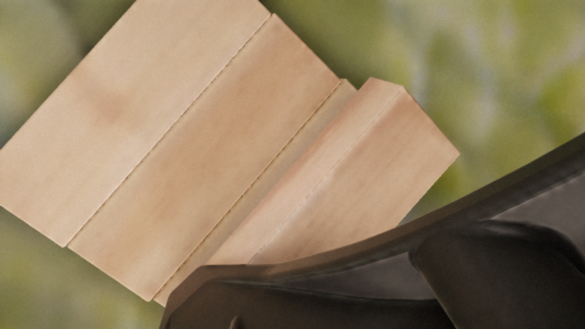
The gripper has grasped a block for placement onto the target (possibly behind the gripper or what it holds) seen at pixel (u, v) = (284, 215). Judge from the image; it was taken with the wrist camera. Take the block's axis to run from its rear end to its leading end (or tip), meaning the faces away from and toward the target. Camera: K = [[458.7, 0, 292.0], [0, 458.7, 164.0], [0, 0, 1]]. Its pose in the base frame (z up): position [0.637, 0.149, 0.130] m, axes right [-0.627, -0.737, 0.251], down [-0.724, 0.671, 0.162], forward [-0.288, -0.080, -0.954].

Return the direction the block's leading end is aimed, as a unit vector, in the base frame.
[0.17, -0.03, -0.99]

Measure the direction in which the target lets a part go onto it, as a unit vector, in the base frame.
[0.00, 0.00, -1.00]

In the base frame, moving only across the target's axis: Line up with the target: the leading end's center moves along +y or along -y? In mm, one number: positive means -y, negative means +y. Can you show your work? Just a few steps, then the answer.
Move right ≈ -3.0 mm, along [-0.65, -0.76, 0.00]
Move down in the image ≈ 0.4 mm, along [-0.76, 0.65, 0.00]
y: -3.0 × -0.76 + 0.4 × 0.65 = 2.5 mm
Answer: -2.5

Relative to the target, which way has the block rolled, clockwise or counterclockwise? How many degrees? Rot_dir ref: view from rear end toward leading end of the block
counterclockwise, 1 degree

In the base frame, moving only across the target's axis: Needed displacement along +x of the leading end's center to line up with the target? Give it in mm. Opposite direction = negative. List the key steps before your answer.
Move right ≈ -3.0 mm, along [-0.65, -0.76, 0.00]
Move down in the image ≈ 0.4 mm, along [-0.76, 0.65, 0.00]
x: -3.0 × -0.65 + 0.4 × -0.76 = 1.6 mm
Answer: 1.6

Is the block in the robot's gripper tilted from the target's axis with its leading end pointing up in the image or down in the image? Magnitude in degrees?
up, 9 degrees

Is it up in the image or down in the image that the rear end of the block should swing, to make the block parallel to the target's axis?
up
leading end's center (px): [300, 219]
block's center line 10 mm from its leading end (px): [315, 236]
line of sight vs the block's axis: 32 degrees
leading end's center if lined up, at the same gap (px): [289, 221]
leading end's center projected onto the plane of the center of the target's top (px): [295, 213]
